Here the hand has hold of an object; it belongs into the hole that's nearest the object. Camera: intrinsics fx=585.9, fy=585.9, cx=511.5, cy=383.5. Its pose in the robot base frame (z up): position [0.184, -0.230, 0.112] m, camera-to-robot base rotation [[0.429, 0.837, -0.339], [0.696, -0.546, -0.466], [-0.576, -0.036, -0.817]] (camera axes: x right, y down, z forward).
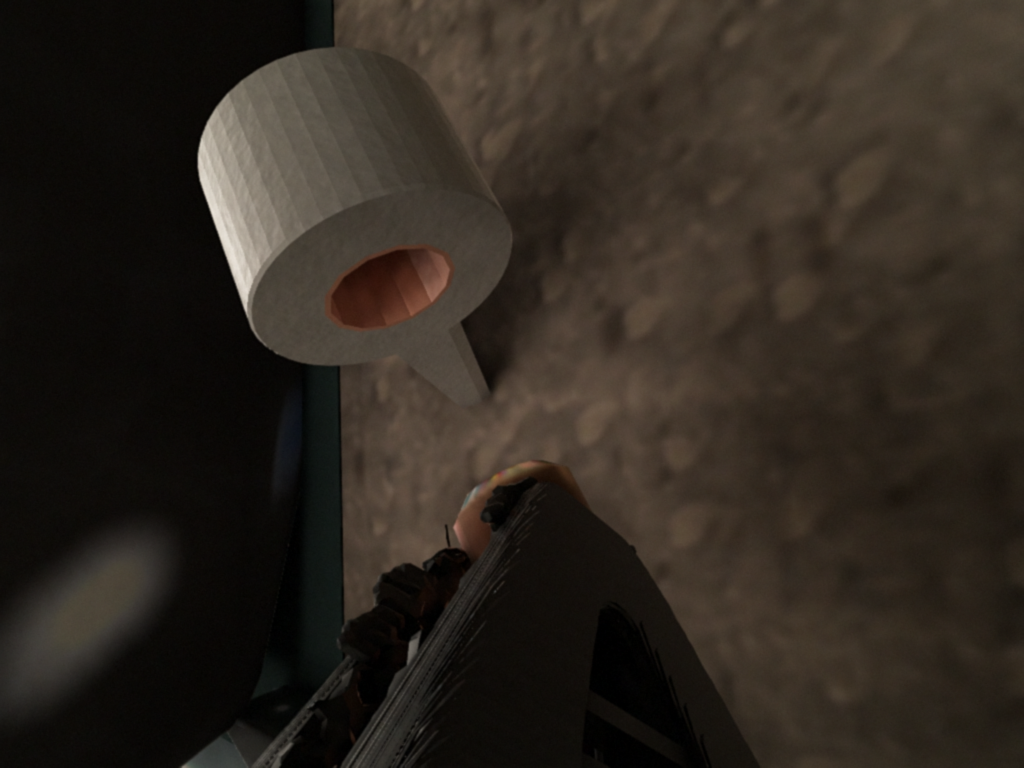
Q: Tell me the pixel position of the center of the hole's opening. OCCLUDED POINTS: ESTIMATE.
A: [391, 290]
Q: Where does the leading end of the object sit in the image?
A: [505, 483]
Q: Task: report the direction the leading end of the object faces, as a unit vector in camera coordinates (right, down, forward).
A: [-0.43, -0.80, 0.42]
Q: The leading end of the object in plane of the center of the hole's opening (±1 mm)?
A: No
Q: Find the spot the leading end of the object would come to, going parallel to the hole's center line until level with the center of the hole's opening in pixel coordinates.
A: [410, 282]
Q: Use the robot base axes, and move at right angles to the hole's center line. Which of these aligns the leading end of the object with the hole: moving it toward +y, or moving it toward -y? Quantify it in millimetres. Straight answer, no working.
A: -y, 2.3 mm
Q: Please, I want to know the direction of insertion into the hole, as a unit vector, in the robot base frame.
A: [-1.00, 0.00, 0.00]
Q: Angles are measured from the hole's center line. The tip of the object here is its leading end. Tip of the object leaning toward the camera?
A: No
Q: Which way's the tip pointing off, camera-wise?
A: Away from the camera.
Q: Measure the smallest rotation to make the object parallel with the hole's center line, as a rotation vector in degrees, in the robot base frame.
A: [0, 4, -3]
